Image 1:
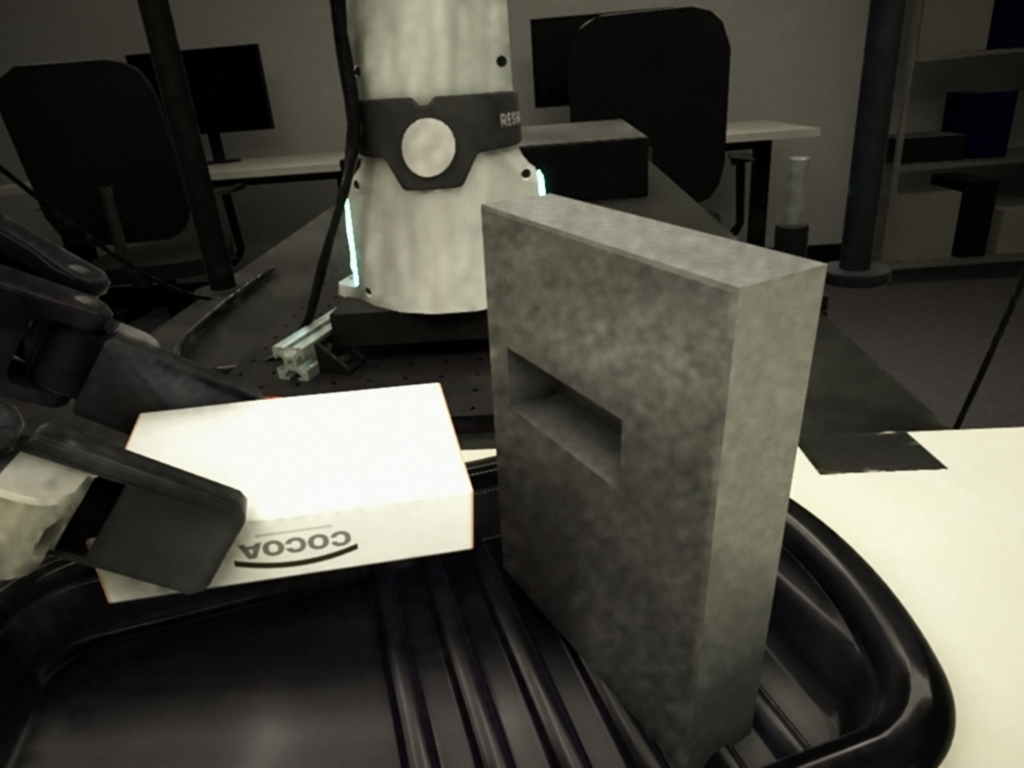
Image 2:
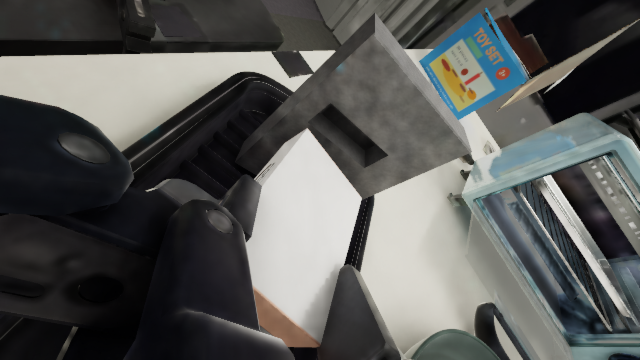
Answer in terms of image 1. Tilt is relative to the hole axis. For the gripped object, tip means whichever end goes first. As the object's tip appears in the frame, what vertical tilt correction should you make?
Tip tilted up
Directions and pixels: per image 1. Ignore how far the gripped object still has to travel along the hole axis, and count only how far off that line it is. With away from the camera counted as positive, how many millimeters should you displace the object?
-11.2 mm
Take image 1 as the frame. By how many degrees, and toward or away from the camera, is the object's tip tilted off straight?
12 degrees, toward the camera.
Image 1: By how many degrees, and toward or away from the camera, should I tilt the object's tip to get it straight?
12 degrees, away from the camera.
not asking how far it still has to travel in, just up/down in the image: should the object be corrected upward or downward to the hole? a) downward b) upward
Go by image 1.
b
